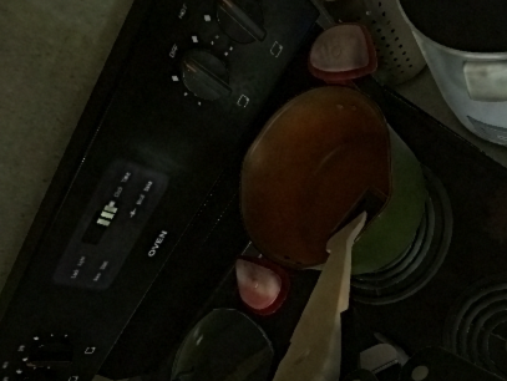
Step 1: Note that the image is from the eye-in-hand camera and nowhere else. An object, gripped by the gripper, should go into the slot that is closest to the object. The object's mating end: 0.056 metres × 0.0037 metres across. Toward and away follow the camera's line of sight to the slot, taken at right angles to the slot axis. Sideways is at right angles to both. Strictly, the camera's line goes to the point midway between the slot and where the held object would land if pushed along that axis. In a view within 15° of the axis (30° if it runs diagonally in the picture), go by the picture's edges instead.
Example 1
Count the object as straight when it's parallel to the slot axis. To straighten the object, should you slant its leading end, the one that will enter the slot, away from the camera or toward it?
toward
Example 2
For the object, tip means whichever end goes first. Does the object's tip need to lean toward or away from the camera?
It needs to lean toward the camera.
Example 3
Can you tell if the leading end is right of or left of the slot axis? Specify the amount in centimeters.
0.03 cm left
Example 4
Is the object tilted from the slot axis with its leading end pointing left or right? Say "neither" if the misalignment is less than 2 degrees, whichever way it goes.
neither
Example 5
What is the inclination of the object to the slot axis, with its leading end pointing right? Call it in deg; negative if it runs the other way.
-1
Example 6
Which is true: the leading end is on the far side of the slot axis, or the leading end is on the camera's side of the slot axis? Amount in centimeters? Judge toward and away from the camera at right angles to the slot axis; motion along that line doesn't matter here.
0.46 cm to the far side
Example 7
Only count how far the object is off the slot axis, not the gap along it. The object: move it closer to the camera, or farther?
Closer
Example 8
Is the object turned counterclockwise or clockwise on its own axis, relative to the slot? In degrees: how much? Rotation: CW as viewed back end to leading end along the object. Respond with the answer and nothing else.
13 degrees clockwise
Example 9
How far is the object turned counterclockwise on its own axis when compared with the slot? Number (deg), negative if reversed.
-13
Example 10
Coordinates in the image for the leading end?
(348,225)
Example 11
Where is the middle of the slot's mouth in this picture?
(351,216)
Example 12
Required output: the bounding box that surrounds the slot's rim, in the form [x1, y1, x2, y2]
[337, 198, 366, 233]
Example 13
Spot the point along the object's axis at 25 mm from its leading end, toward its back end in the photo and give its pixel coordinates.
(346,228)
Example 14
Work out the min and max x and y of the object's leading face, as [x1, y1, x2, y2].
[332, 212, 363, 237]
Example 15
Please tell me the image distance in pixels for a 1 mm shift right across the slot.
0.8
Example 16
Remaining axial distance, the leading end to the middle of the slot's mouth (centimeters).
Can't tell exactly at this size: about 0.00 to 2.90 cm. A closer look would help.
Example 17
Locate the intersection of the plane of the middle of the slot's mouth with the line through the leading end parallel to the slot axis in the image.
(350,219)
